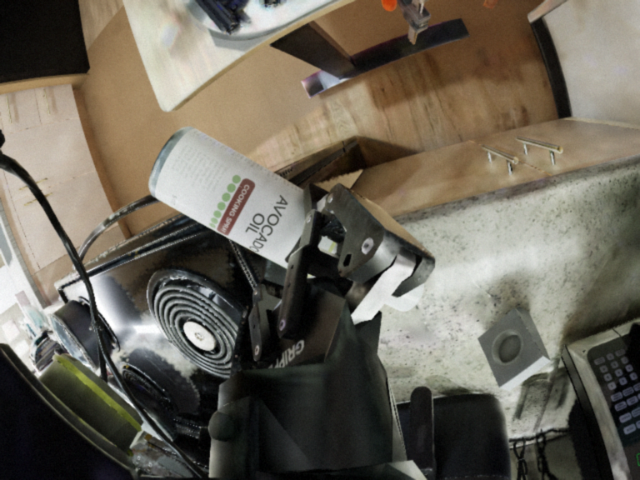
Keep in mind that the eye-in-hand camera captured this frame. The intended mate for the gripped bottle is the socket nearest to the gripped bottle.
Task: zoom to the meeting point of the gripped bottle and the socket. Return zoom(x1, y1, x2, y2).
zoom(260, 150, 590, 480)
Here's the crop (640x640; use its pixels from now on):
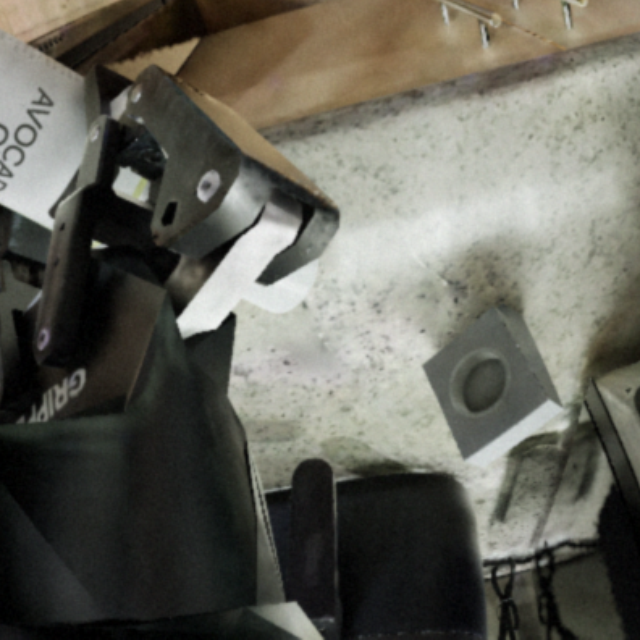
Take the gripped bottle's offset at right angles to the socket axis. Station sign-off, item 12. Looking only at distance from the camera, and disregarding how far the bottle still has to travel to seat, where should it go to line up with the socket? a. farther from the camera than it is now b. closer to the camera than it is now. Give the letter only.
b
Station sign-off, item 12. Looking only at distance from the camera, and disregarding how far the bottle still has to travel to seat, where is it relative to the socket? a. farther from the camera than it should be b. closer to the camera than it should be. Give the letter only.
a
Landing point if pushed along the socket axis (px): [461, 372]
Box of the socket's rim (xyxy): [452, 352, 506, 412]
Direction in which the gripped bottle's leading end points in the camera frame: [0.83, 0.47, 0.30]
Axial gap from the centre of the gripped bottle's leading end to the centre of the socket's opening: 161 mm
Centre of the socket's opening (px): [478, 382]
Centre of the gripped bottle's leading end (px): [291, 277]
